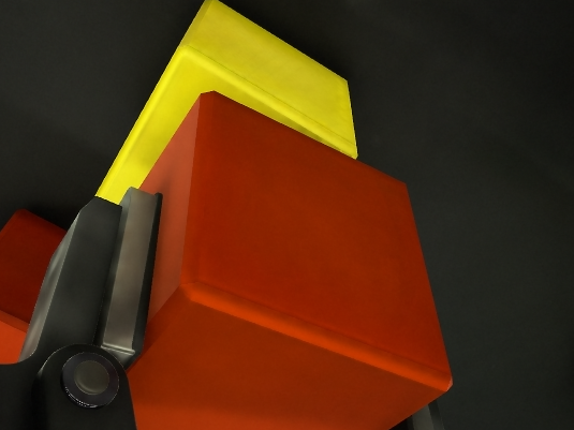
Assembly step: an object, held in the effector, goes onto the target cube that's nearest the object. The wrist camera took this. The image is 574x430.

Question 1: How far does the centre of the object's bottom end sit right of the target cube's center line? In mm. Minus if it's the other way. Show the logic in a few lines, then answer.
Leading end at (252, 209), target cube at (221, 180)
Gap along the axis ≈ 16.0 mm
Pushed straight on, it lands at (257, 175)
Its miss has a component of 34.3 px right
Scale that way ≈ 4.08 px/mm
Offset = 34.3 / 4.08 = 8.4 mm
Answer: 8.4
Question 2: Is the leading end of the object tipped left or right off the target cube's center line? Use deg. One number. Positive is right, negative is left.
-6
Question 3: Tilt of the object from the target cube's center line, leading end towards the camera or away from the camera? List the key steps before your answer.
If it were straight, the object would be seen about 31° from end-on
It's seen about 45° from end-on
Its rear end leans 45 - 31 = 14° away from the camera, so its leading end points towards the camera
Answer: towards
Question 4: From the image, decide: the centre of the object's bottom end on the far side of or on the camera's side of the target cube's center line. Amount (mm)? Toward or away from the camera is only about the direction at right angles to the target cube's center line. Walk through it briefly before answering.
Leading end at (252, 209), target cube at (221, 180)
Gap along the axis ≈ 16.0 mm
Pushed straight on, it lands at (257, 175)
Its miss has a component of 11.5 px towards the camera
Scale that way ≈ 3.58 px/mm
Offset = 11.5 / 3.58 = 3.2 mm
Answer: camera's side, 3.2 mm
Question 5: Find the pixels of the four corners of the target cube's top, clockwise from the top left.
(181, 47), (359, 155), (254, 289), (92, 203)
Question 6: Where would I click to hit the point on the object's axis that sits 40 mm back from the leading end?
(250, 365)
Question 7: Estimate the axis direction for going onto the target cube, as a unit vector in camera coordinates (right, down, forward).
[0.07, -0.48, 0.87]
